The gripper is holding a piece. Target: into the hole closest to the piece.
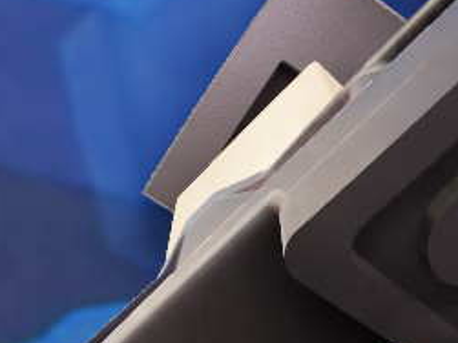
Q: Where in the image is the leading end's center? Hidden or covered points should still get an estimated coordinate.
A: (311, 191)
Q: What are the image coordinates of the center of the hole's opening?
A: (301, 168)
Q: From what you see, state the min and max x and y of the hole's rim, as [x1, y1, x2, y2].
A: [193, 59, 406, 269]
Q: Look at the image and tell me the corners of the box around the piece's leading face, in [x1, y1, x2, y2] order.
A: [176, 59, 439, 296]
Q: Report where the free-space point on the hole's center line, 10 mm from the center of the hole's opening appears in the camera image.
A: (305, 174)
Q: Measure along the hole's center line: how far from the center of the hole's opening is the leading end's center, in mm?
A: Can't tell exactly from nearly end-on: roughly 44 to 67 mm. A side view would settle it.
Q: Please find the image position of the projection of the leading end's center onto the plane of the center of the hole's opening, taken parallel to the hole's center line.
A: (293, 161)
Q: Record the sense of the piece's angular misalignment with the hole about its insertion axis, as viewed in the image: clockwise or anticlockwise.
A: clockwise
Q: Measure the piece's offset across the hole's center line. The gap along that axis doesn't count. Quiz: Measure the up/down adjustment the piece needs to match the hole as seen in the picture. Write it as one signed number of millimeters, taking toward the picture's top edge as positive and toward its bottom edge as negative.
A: -3.2 mm
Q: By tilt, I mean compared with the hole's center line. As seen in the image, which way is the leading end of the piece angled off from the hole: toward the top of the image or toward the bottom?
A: top
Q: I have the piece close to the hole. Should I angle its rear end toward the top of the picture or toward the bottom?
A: Top
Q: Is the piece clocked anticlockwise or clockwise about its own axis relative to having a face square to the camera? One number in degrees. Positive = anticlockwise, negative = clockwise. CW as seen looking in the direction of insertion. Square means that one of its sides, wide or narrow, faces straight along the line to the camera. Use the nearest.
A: +32
